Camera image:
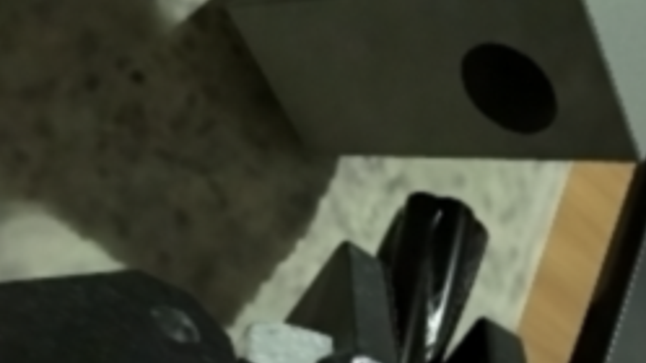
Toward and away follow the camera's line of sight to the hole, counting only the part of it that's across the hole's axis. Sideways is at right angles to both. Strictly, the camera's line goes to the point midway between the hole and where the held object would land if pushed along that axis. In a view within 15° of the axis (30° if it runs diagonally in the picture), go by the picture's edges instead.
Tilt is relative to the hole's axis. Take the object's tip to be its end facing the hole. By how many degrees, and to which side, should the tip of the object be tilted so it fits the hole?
10.7° to the right

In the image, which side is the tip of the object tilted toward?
Left

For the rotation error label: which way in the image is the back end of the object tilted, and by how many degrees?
Right, 10.7°

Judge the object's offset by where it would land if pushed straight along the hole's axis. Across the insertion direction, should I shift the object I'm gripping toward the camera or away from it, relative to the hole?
I should shift it toward the camera.
